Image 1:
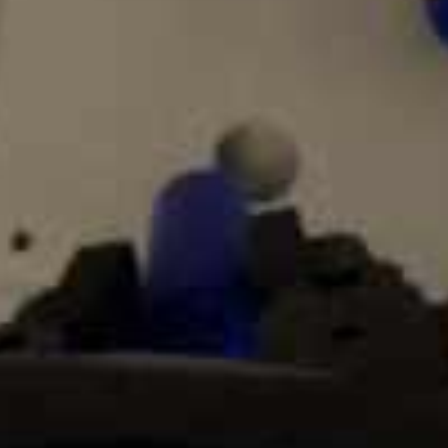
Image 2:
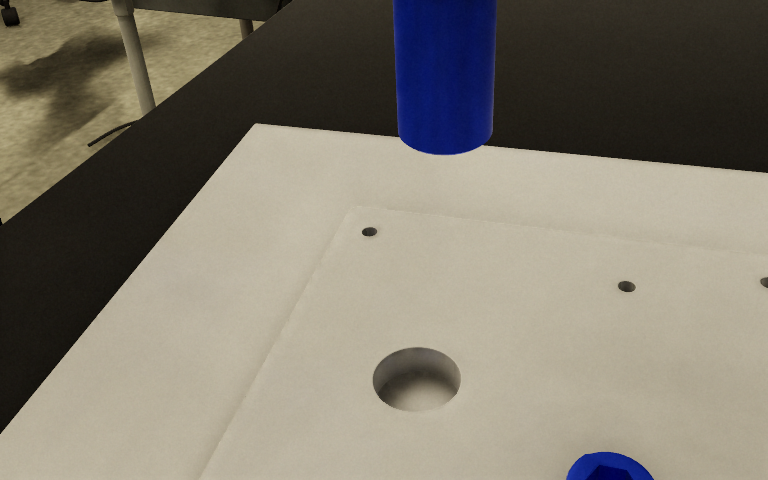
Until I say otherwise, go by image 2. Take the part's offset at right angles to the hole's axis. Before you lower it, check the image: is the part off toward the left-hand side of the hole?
No
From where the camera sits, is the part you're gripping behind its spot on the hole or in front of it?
Behind
